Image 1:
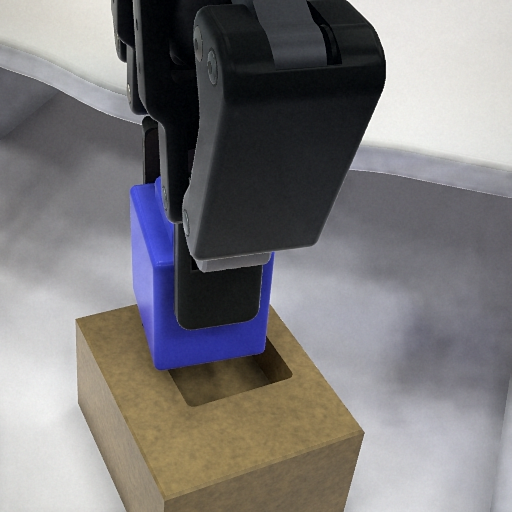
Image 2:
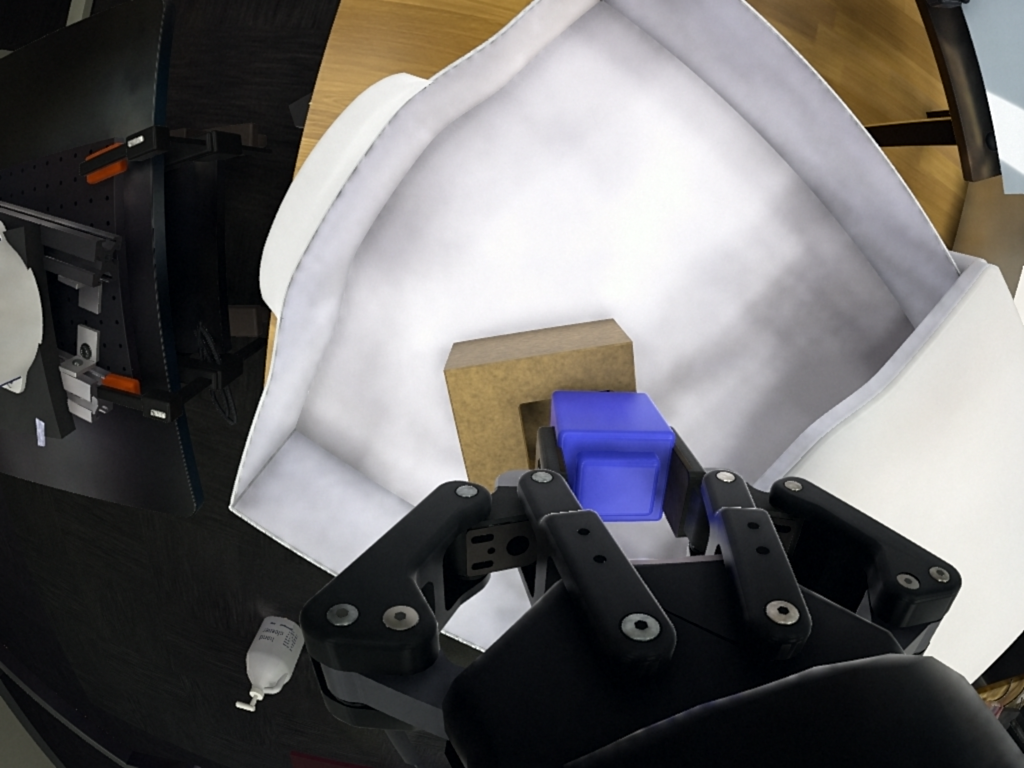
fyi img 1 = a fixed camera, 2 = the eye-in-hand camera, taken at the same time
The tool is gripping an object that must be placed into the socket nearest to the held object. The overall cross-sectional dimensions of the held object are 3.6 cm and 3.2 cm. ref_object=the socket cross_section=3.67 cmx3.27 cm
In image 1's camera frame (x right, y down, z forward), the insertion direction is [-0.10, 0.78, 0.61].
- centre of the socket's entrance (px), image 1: [216, 348]
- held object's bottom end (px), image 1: [196, 320]
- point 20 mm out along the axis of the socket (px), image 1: [221, 296]
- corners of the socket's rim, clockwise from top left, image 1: [140, 321], [238, 296], [295, 376], [189, 408]
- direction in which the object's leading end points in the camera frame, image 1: [-0.07, 0.76, 0.65]
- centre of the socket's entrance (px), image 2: [571, 435]
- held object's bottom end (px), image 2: [597, 430]
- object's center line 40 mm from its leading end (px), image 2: [614, 481]
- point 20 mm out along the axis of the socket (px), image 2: [577, 461]
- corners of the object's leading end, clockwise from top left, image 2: [551, 389], [648, 391], [638, 468], [548, 467]
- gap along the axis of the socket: 3.1 mm
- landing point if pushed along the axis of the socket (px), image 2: [596, 427]
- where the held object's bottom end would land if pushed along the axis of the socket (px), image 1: [196, 328]

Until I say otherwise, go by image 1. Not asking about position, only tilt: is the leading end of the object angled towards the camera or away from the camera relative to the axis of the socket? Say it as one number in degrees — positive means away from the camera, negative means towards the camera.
2

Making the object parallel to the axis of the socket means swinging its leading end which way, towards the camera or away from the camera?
towards

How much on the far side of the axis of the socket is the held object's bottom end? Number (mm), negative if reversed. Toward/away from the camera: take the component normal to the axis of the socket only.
7.7

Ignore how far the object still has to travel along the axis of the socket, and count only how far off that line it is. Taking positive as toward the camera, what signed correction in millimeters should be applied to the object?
+7.7 mm

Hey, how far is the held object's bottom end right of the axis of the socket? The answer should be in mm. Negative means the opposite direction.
-6.3

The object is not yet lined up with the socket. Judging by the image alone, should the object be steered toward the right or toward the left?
Toward the right

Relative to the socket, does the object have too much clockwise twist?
Yes.

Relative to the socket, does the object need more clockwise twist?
No.

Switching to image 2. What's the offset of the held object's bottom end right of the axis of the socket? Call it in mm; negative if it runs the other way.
10.0

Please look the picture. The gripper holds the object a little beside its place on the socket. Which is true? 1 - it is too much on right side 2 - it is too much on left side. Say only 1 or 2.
1
